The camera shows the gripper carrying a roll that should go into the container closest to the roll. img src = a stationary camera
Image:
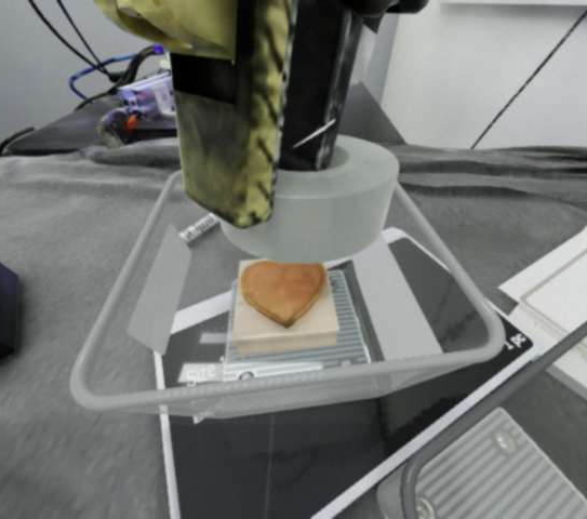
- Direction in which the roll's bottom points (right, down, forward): [-0.01, 0.76, 0.65]
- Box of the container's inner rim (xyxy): [62, 156, 513, 402]
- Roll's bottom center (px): [302, 211]
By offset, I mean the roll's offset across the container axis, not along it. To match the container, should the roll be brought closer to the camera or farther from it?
Closer
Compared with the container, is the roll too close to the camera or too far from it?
Too far
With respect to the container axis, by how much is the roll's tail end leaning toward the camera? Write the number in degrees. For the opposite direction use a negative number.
-7
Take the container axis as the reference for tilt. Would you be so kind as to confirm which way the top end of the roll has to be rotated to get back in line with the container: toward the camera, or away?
Toward
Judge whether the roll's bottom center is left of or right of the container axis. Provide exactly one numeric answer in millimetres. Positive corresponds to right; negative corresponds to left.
5.5
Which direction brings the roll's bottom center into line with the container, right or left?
Left
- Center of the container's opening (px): [286, 226]
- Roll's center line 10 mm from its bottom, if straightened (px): [302, 185]
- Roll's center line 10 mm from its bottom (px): [302, 183]
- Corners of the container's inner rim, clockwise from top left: [176, 169], [375, 156], [513, 345], [62, 402]
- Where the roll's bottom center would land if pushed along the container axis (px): [302, 220]
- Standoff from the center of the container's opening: 3.8 mm
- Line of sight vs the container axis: 50 degrees
